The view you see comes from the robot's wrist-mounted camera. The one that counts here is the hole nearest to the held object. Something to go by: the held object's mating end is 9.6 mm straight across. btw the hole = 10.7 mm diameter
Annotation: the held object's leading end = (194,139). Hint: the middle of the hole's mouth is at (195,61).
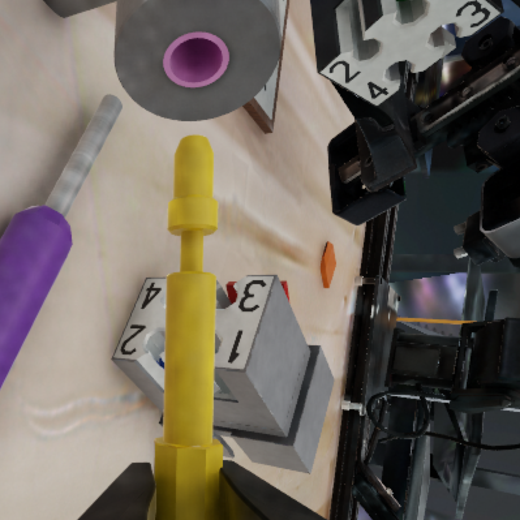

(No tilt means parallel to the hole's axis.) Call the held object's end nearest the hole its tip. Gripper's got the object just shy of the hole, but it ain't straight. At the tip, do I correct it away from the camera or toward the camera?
Away
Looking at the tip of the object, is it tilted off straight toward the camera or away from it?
Toward
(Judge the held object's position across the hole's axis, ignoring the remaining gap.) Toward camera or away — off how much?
2 mm toward the camera.
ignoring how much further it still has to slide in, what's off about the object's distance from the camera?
it's too close
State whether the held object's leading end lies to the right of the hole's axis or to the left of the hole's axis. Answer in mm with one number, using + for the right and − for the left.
0
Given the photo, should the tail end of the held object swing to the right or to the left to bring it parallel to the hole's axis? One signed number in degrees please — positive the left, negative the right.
-1
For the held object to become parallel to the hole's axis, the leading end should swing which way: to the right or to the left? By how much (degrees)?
1° left
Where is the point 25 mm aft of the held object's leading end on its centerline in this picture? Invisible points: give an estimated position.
(191,271)
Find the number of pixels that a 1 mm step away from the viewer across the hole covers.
4.2
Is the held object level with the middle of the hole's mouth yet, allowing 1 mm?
no
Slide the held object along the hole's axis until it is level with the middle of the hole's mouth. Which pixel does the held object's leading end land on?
(194,54)
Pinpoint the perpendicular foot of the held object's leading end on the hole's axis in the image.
(196,145)
